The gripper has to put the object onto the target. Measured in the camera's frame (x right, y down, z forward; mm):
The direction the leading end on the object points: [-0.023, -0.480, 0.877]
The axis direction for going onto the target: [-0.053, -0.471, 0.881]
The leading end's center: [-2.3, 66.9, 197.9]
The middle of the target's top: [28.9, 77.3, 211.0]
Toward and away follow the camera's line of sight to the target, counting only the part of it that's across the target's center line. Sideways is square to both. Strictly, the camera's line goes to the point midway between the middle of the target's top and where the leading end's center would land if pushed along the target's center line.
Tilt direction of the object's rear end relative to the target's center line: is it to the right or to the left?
Left

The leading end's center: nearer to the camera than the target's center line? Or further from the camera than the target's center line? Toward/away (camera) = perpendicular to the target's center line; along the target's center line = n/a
Nearer

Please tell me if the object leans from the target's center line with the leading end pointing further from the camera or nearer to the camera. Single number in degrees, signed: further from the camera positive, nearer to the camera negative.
0

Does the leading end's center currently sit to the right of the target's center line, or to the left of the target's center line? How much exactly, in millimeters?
Left, 29.2 mm
